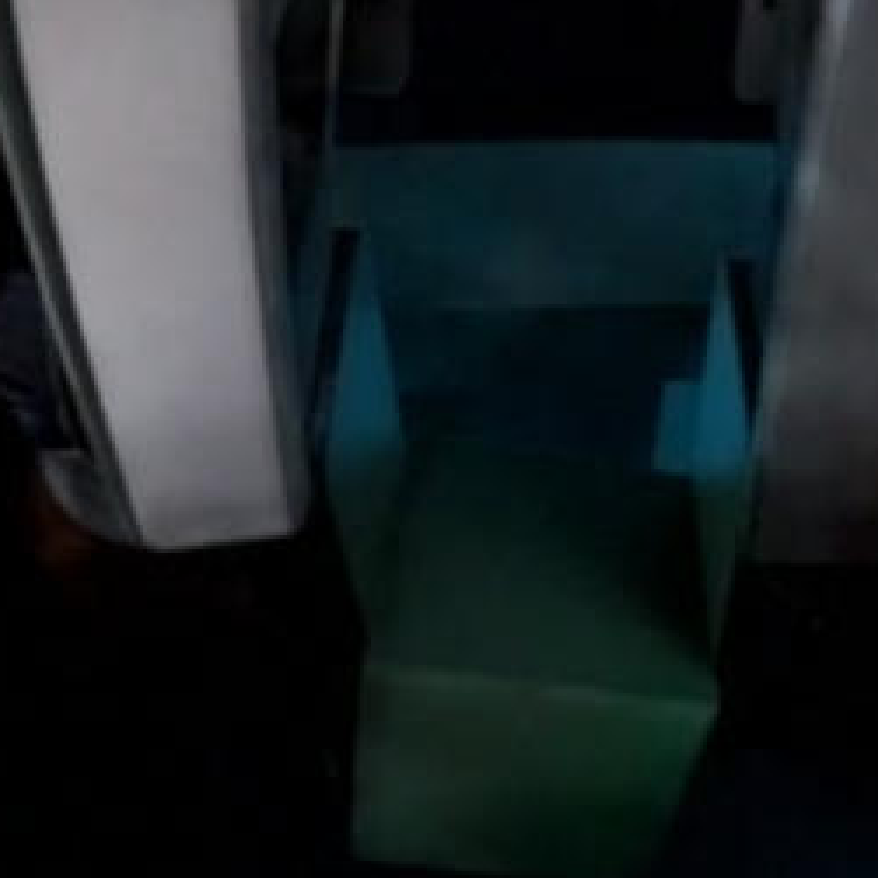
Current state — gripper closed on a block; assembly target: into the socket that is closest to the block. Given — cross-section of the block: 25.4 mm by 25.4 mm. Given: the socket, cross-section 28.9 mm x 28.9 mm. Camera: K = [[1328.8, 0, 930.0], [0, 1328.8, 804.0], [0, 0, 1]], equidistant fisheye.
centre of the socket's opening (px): (526, 502)
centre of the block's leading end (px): (534, 553)
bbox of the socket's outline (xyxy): [352, 380, 707, 611]
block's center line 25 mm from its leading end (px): (518, 790)
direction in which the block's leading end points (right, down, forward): [-0.13, -0.83, 0.54]
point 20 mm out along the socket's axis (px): (545, 692)
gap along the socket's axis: 5 mm
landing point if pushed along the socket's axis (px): (530, 514)
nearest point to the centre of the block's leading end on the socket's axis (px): (530, 542)
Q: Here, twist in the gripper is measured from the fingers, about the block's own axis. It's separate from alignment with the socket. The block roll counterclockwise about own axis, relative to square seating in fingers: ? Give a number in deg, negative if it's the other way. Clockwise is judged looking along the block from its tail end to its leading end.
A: -10
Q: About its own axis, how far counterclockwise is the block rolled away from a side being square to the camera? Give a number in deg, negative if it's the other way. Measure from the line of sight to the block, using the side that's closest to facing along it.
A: -6
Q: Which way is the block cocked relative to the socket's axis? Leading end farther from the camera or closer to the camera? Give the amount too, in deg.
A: farther, 7 deg
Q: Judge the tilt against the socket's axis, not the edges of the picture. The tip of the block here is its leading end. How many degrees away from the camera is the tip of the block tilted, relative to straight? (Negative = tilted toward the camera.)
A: 7°
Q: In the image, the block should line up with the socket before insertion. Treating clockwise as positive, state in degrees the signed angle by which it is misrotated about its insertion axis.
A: +8°
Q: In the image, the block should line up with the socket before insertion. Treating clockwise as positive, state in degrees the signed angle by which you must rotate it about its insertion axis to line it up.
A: -8°
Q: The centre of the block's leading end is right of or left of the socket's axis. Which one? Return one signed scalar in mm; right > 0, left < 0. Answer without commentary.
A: 0
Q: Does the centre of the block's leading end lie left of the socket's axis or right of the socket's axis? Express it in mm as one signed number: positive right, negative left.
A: 0
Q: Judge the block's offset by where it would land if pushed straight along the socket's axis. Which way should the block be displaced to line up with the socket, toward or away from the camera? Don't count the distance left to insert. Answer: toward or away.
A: toward
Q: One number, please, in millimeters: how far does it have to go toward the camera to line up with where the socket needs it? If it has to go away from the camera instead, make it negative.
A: +2 mm
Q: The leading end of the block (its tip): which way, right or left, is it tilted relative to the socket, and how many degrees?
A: Right, 7°
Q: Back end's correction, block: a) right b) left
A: a
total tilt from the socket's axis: 10 deg
